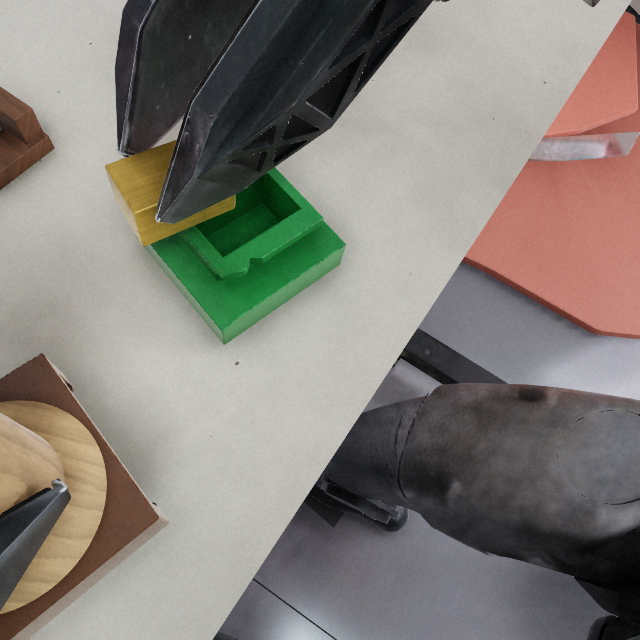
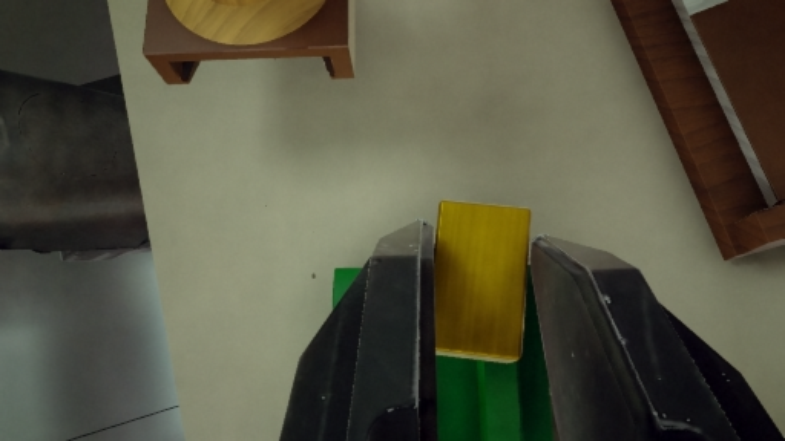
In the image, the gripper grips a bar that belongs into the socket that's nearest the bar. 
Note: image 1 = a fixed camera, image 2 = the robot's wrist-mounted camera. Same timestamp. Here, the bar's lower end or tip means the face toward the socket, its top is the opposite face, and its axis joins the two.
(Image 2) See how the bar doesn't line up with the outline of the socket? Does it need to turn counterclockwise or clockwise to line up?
counterclockwise
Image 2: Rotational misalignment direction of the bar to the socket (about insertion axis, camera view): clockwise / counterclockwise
clockwise
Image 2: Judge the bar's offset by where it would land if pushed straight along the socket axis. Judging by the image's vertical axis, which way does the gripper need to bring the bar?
Down
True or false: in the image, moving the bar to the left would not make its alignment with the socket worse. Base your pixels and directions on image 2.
True
